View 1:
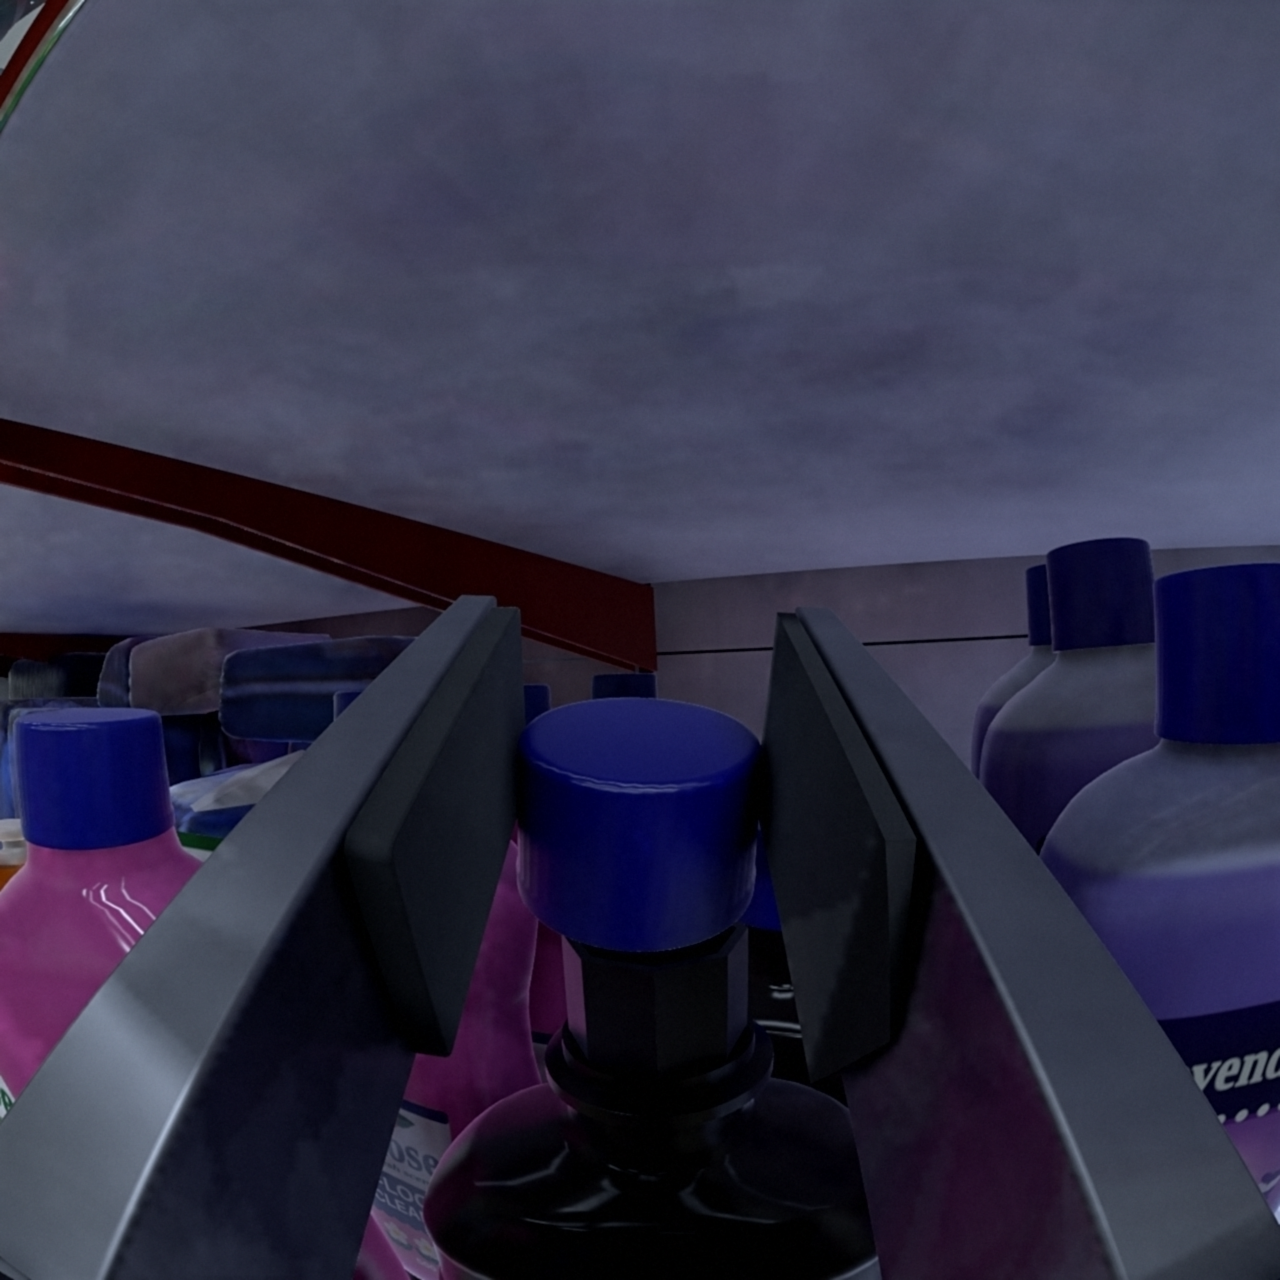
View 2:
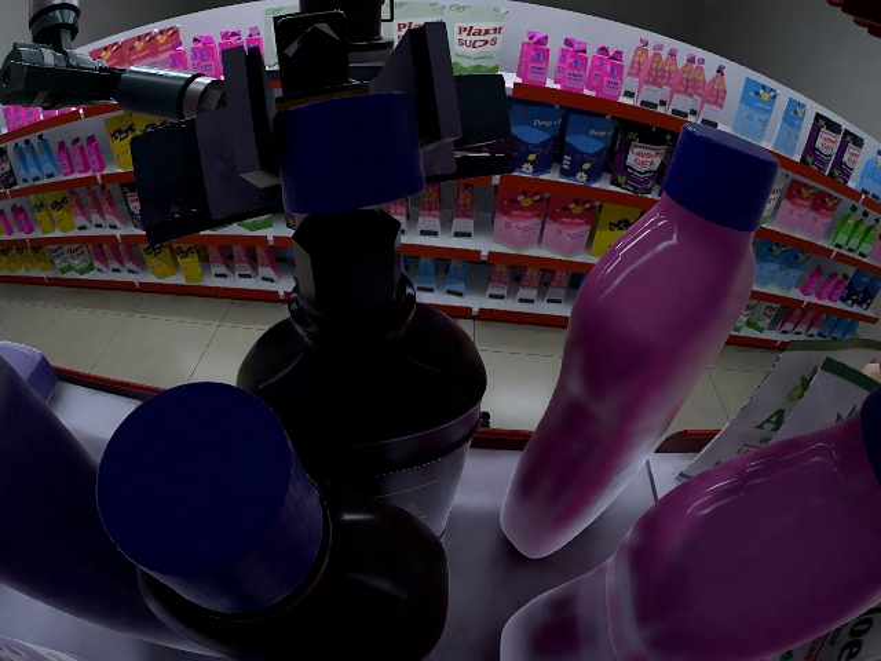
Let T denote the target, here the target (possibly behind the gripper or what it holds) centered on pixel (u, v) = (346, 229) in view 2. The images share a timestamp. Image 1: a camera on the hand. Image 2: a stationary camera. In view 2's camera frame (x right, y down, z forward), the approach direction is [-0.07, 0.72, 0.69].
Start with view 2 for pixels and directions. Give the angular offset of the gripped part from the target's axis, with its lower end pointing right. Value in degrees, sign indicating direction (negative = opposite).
+6
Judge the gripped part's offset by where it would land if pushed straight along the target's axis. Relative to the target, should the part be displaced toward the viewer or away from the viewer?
Toward the viewer
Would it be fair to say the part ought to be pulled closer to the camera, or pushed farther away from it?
pulled
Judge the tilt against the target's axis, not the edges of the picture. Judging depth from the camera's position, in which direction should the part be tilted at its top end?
Toward the camera's position
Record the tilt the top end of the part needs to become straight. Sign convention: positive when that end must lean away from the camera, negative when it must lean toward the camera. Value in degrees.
-16°
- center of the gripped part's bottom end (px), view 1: (635, 877)
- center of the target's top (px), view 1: (655, 931)
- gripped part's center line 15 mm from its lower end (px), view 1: (639, 767)
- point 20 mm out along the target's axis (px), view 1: (649, 775)
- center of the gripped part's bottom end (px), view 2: (354, 195)
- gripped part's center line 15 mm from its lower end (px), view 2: (344, 121)
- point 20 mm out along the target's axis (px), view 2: (342, 137)
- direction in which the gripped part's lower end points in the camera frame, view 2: [0.09, 0.87, 0.49]
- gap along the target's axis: 7.4 mm
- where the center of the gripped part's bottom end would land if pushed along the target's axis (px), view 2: (356, 227)
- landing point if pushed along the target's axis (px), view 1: (637, 933)
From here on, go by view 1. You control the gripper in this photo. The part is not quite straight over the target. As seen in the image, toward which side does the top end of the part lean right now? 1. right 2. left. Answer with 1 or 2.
1
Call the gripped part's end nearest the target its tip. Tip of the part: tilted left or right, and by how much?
Left by 4°
